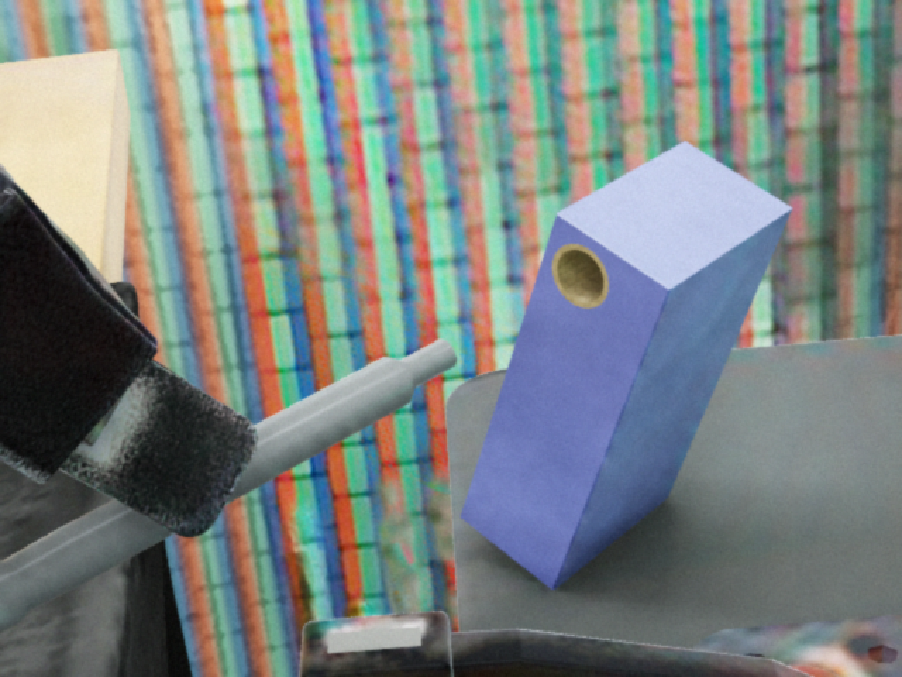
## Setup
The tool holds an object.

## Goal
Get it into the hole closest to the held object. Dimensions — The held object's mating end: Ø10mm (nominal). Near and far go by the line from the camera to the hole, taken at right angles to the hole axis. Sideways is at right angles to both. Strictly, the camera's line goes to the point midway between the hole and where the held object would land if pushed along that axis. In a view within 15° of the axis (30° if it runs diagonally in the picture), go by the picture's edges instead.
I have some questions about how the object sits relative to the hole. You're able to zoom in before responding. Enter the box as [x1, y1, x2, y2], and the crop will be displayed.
[310, 100, 740, 530]
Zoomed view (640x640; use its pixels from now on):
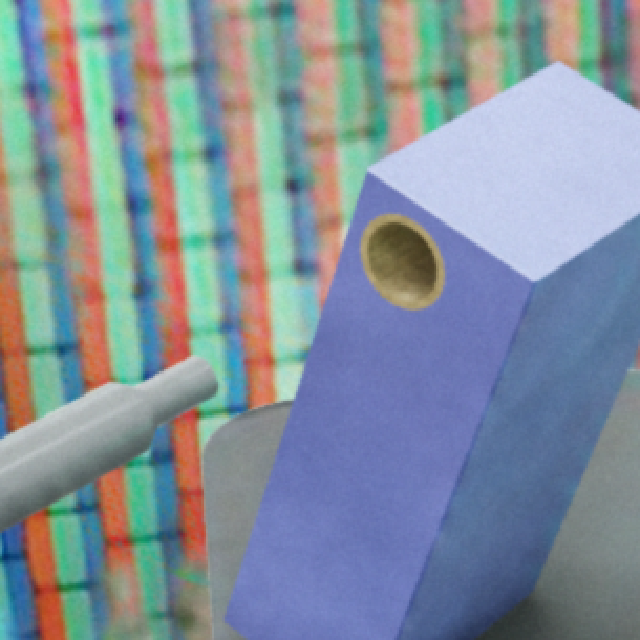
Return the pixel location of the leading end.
(202, 376)
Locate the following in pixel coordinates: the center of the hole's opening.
(402, 262)
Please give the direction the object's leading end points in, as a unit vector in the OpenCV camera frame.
[0.74, -0.40, 0.54]
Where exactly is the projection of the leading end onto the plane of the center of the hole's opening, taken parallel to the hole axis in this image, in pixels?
(353, 284)
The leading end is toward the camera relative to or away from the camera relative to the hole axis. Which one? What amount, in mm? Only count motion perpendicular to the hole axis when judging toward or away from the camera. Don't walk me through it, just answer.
away, 10 mm
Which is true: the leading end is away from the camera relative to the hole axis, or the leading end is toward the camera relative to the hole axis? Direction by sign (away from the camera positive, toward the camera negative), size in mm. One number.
10
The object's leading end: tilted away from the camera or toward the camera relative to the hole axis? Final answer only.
toward
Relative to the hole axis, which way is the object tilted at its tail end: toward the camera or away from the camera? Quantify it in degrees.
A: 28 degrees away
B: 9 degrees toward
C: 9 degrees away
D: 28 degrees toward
C
